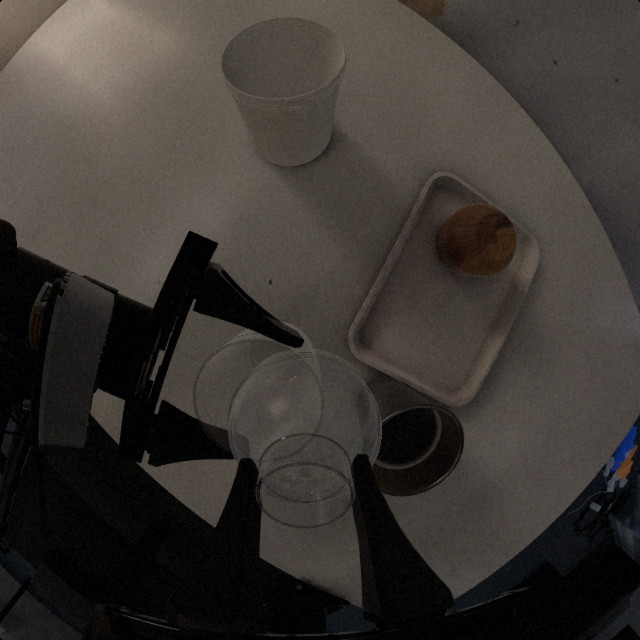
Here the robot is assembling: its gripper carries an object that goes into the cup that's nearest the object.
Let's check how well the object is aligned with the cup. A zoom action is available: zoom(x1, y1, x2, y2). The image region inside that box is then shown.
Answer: zoom(120, 180, 490, 550)
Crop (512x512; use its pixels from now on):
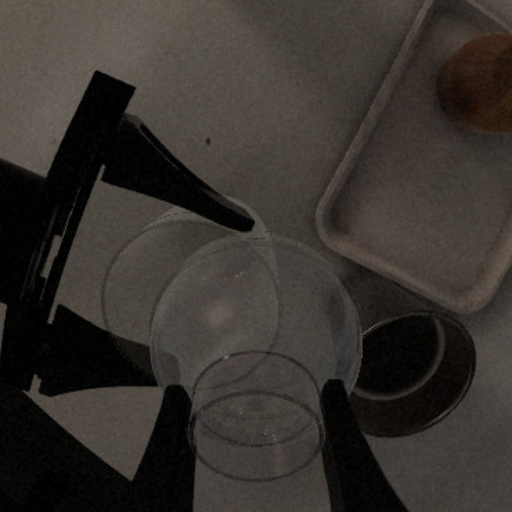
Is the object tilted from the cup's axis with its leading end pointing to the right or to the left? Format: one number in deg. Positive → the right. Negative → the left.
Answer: -2
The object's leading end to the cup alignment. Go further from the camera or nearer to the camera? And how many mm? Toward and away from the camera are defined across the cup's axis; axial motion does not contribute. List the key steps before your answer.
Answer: Leading end at (256, 318), cup at (188, 311)
Gap along the axis ≈ 6.7 mm
Pushed straight in, it lands at (256, 312)
Its miss has a component of 14.5 px nearer to the camera
Scale that way ≈ 2.0 px/mm
Offset = 14.5 / 2.0 = 7.2 mm
So: 7.2 mm further
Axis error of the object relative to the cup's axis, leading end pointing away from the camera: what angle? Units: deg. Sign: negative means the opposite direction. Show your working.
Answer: Leading end at (256, 318)
50 mm back along its center line: (256, 388)
If it were straight, that would be at (255, 376)
The difference has a component of 11.9 px further from the camera
At about 2.49 px/mm, that's 11.9 / 2.49 = 4.8 mm
Its rear end leans asin(4.8 / 50) = 6° that way, so its leading end points nearer to the camera
So: -6
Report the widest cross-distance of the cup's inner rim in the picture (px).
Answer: 178
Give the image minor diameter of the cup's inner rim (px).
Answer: 159
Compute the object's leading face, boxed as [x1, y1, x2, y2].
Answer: [164, 230, 347, 389]
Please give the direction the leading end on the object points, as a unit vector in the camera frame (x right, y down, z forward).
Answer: [-0.04, -0.21, 0.98]
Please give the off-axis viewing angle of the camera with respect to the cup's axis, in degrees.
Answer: 24
